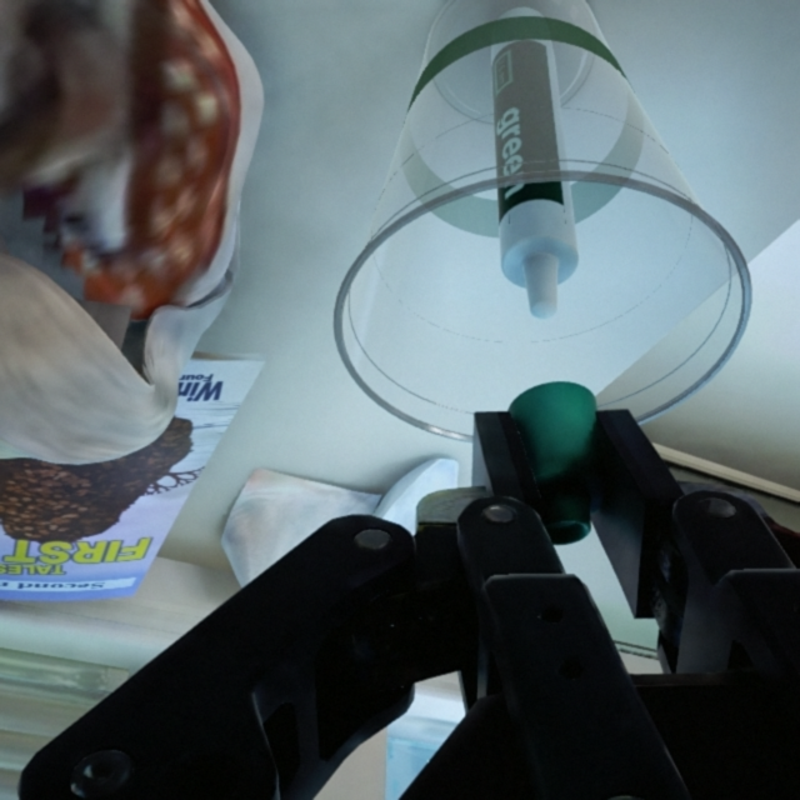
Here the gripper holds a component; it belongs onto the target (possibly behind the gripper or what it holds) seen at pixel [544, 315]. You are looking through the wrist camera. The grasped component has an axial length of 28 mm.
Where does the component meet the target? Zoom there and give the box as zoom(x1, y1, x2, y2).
zoom(360, 240, 700, 580)
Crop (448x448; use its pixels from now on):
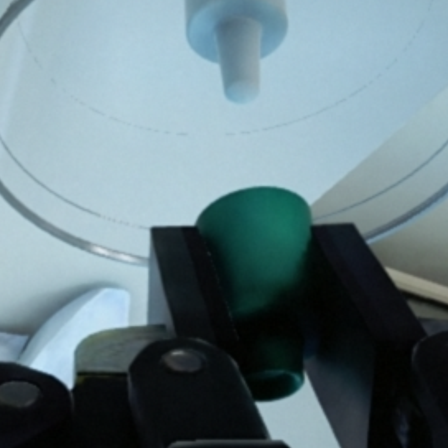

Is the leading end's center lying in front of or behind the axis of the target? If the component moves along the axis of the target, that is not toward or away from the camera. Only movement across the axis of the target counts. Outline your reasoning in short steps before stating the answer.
Leading end at (251, 218), target at (242, 98)
Gap along the axis ≈ 29.8 mm
Pushed straight on, it lands at (236, 70)
Its miss has a component of 28.6 px toward the viewer
Scale that way ≈ 4.05 px/mm
Offset = 28.6 / 4.05 = 7.1 mm
Final answer: In front

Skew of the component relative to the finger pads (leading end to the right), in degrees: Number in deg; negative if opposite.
2
